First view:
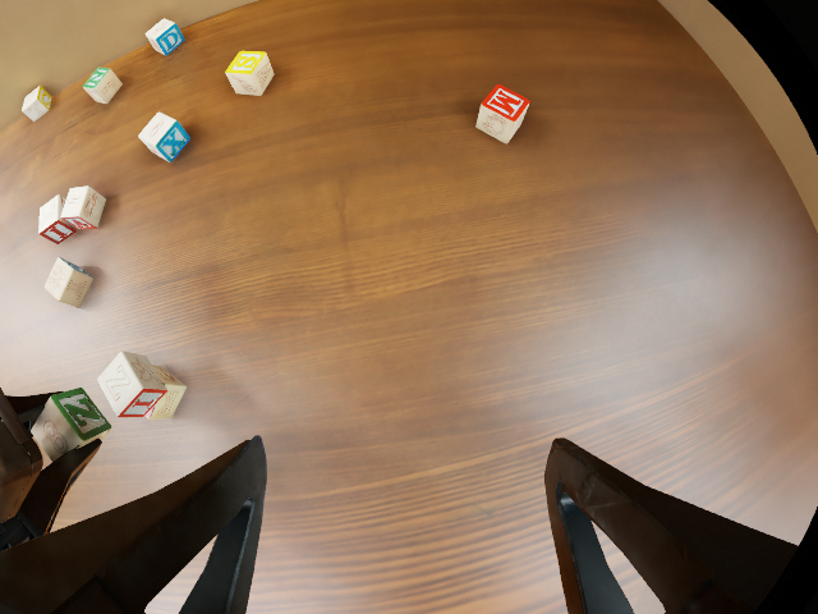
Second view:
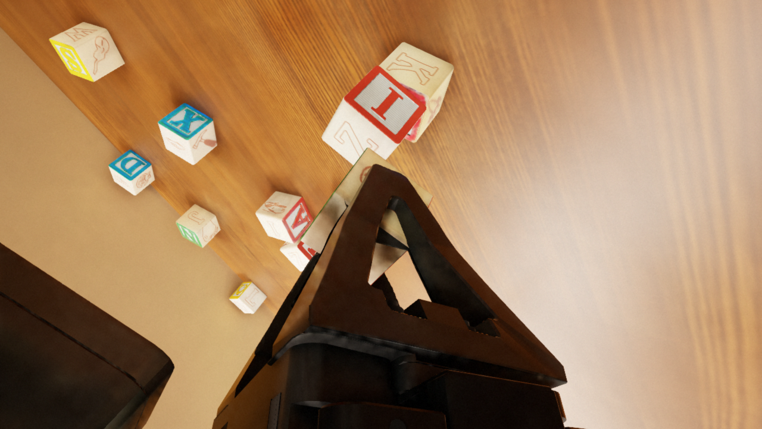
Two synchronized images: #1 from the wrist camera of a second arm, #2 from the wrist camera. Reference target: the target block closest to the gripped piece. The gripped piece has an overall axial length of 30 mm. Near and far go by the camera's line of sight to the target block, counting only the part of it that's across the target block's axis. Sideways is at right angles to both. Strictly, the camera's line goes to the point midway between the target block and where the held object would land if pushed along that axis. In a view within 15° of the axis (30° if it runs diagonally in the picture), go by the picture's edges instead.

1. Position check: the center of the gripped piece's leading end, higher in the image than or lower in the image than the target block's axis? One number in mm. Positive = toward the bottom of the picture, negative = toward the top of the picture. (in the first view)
+24.0

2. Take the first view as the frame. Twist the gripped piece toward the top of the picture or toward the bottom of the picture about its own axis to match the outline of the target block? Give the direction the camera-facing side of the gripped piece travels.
Down

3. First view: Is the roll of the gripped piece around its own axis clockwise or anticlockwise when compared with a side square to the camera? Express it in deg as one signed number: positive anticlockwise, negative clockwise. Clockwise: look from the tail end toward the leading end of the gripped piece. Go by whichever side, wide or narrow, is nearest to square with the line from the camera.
+22.4

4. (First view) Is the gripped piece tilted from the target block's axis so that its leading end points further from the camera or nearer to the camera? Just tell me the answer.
Further

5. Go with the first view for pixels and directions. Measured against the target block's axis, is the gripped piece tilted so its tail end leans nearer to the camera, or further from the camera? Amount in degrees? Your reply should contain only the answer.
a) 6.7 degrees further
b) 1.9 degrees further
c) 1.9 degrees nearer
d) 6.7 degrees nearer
d

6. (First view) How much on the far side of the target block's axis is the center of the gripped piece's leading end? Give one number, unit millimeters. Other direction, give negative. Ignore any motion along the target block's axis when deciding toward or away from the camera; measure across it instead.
+8.4

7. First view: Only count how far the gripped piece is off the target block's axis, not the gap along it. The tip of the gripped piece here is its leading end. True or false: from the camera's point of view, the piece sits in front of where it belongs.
False

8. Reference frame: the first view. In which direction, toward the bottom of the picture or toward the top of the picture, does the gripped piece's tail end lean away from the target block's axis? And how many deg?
Down, 12.3 degrees

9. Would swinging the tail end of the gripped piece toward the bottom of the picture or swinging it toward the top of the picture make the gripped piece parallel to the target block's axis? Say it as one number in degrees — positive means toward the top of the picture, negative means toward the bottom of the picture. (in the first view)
+12.3

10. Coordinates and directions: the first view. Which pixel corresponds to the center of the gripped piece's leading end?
[85, 422]

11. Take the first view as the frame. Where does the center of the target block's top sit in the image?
[118, 384]

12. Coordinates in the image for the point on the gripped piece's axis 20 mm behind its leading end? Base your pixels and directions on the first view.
[65, 430]

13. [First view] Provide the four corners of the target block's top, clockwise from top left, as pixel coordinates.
[120, 349], [143, 388], [117, 418], [95, 379]

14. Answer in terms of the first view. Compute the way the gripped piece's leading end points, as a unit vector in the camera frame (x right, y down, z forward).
[-0.13, 0.01, 0.99]

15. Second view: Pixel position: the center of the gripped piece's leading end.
[381, 194]

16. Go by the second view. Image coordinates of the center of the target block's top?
[356, 141]

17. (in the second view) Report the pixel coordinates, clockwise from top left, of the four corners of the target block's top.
[342, 98], [398, 145], [368, 179], [319, 138]

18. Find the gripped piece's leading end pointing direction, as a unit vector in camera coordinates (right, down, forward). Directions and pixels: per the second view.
[0.33, -0.59, 0.74]

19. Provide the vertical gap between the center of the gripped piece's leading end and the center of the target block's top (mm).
23.4 mm

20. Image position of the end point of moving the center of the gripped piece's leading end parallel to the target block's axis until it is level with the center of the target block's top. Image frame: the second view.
[408, 157]

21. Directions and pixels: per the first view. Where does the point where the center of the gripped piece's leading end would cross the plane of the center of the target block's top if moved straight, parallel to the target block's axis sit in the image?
[110, 422]

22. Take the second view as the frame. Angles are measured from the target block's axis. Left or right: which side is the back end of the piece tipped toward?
Right
